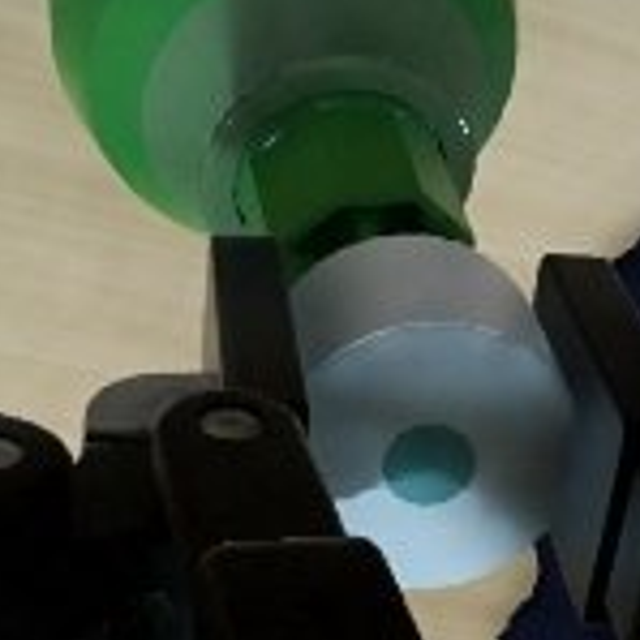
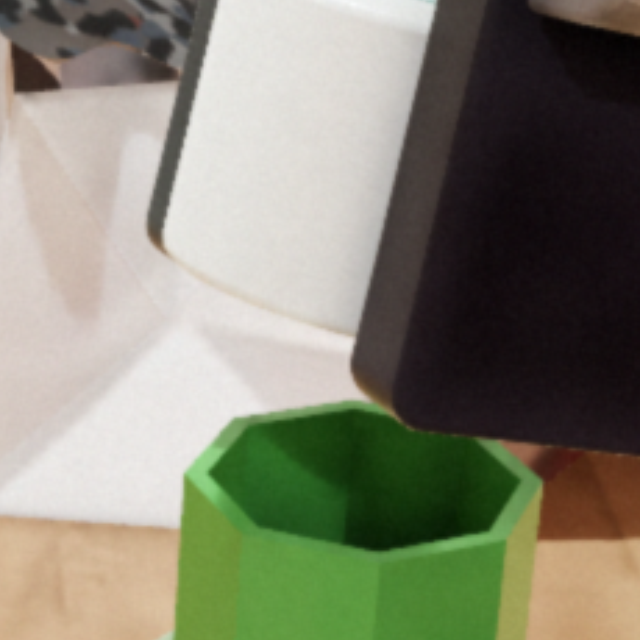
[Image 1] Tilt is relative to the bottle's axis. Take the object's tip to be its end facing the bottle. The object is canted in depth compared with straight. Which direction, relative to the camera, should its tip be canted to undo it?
Toward the camera
